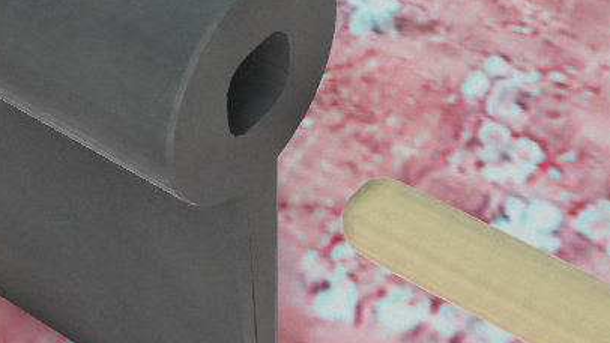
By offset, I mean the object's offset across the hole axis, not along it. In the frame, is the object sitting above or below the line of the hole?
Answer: Below
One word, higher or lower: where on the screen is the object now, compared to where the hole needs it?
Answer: lower
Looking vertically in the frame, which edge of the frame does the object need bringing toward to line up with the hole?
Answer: The top edge
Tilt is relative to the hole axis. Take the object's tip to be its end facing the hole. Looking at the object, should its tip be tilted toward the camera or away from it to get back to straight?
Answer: toward
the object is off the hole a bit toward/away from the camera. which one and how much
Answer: toward, 4 mm
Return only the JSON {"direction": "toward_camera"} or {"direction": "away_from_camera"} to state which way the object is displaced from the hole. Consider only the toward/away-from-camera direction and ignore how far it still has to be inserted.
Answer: {"direction": "toward_camera"}
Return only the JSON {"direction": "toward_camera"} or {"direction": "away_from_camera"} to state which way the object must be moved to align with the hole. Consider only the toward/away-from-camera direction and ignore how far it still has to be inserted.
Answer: {"direction": "away_from_camera"}
